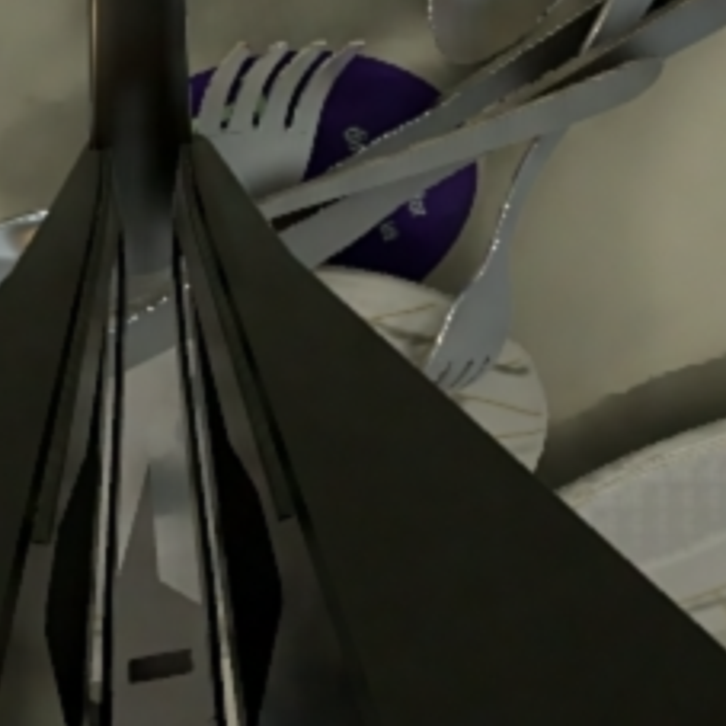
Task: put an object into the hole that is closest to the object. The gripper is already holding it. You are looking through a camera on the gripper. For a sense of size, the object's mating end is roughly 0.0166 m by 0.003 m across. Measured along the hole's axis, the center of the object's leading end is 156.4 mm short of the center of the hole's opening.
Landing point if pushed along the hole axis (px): [139, 637]
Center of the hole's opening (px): [160, 665]
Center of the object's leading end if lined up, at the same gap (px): [182, 298]
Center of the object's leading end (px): [145, 267]

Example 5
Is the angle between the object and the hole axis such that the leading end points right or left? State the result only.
Right

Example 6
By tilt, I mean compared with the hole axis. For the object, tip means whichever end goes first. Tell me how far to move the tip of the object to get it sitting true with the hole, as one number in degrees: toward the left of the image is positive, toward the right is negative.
3°

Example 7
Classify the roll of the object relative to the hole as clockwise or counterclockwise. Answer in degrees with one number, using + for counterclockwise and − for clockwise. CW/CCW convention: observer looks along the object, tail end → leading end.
0

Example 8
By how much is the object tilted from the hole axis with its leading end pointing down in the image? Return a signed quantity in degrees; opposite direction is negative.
5

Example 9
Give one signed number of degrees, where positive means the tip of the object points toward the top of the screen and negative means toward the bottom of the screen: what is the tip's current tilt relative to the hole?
-5

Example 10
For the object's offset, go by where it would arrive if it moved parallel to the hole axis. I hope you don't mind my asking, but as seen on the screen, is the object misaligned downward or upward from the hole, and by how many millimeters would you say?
Upward, 5 mm
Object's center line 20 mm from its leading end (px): [142, 171]
